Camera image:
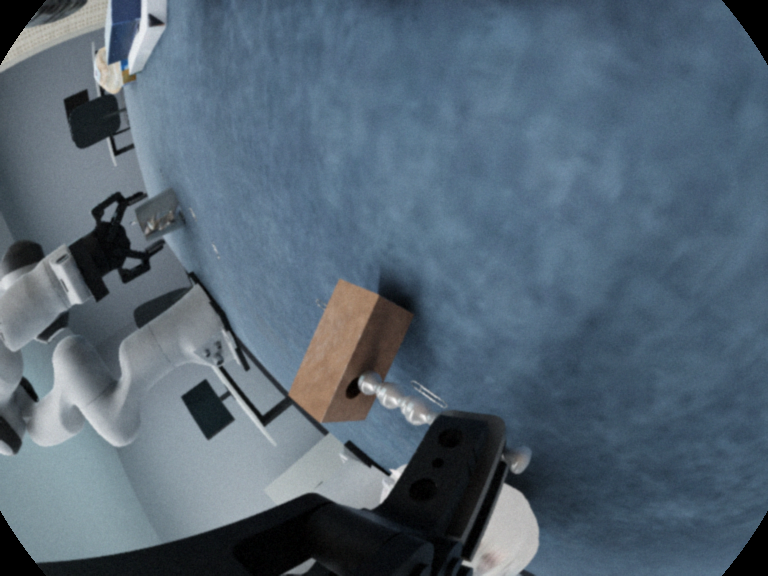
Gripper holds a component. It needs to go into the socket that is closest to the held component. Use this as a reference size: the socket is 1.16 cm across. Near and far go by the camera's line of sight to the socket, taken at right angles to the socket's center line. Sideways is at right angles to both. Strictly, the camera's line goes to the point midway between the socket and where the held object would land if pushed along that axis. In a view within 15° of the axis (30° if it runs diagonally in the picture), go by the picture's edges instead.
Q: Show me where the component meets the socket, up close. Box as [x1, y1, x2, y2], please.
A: [340, 340, 450, 450]
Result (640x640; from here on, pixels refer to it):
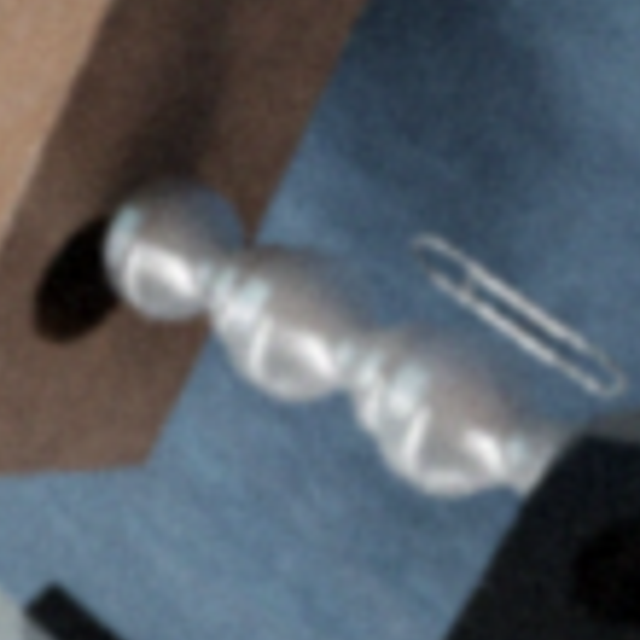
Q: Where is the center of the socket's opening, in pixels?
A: (87, 279)
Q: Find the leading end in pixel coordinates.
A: (158, 239)
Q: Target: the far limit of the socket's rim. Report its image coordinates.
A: (120, 299)
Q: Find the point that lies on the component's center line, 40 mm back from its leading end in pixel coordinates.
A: (524, 443)
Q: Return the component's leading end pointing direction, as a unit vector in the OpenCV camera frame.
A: [-0.60, -0.09, 0.79]
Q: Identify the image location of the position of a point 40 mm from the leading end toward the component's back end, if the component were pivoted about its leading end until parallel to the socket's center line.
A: (591, 494)
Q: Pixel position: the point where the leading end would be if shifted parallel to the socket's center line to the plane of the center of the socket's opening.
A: (137, 226)
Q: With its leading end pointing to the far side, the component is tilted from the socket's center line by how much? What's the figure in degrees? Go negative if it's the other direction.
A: 18
